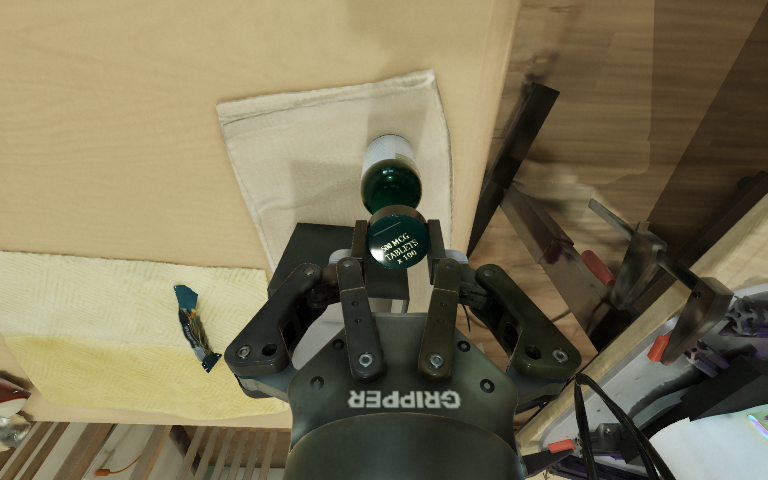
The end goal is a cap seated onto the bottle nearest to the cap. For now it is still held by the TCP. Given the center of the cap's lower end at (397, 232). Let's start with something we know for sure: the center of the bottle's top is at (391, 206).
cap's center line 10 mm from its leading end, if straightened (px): (397, 240)
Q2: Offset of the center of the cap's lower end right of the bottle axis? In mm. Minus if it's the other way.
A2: 3
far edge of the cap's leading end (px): (397, 257)
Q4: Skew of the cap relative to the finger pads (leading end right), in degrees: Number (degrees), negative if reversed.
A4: -1
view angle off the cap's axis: 31°
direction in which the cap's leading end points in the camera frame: [0.01, -0.54, 0.84]
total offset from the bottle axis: 3 mm
